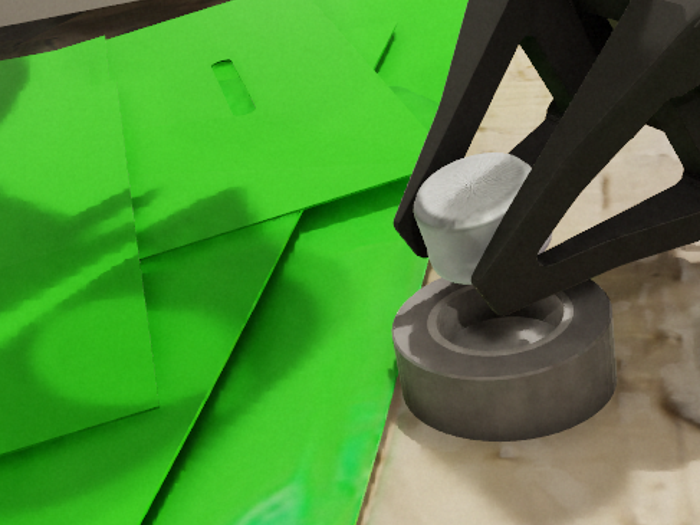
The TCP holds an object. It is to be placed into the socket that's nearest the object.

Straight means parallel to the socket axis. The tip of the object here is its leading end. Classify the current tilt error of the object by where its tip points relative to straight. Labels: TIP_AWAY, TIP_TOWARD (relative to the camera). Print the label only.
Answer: TIP_AWAY

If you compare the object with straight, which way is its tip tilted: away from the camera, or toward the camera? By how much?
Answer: Away from the camera, 7.1 degrees

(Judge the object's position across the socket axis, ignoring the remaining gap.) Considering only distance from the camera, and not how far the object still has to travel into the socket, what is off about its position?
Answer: It is too far from the camera

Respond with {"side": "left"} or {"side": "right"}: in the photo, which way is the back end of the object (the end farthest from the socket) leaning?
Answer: {"side": "left"}

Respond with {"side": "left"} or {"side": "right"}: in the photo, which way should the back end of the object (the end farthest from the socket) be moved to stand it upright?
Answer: {"side": "right"}

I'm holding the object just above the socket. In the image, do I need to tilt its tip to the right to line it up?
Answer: No
